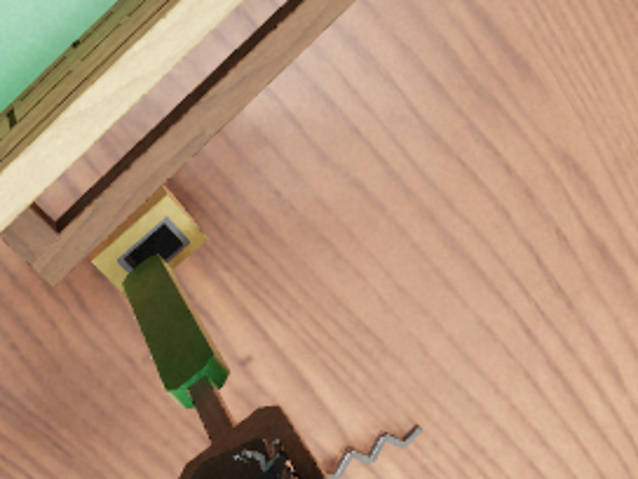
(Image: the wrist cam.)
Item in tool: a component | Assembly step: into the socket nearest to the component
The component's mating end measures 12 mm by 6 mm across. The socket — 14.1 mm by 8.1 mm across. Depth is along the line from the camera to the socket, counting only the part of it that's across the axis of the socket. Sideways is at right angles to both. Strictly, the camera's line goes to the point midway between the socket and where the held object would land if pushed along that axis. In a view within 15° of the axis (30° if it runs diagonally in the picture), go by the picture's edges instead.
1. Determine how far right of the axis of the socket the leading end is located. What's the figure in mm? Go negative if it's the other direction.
-4.7
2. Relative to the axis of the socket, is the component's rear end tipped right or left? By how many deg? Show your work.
Leading end at (145, 273)
50 mm back along its center line: (187, 360)
If it were straight, that would be at (191, 360)
The difference has a component of 3.1 px left
At about 4.95 px/mm, that's 3.1 / 4.95 = 0.6 mm
Its rear end leans asin(0.6 / 50) = 1° that way, so its leading end points right
Answer: left, 1 degree
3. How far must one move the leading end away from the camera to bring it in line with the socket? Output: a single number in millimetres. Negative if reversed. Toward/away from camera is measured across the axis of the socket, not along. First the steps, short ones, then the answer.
Leading end at (145, 273), socket at (153, 251)
Gap along the axis ≈ 5.8 mm
Pushed straight in, it lands at (141, 265)
Its miss has a component of 6.1 px away from the camera
Scale that way ≈ 3.56 px/mm
Offset = 6.1 / 3.56 = 1.7 mm
Answer: -1.7
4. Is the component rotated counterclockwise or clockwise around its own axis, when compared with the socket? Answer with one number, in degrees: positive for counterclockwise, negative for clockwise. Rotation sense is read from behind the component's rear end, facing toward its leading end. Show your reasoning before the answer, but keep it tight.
Across its leading end, its midline runs from (129, 285) to (160, 261)
Matched to the socket, that would run from (130, 286) to (160, 260)
So it's rolled about 2° clockwise
Answer: -2
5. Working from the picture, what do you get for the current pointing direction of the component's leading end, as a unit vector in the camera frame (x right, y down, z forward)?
[-0.16, -0.24, 0.96]
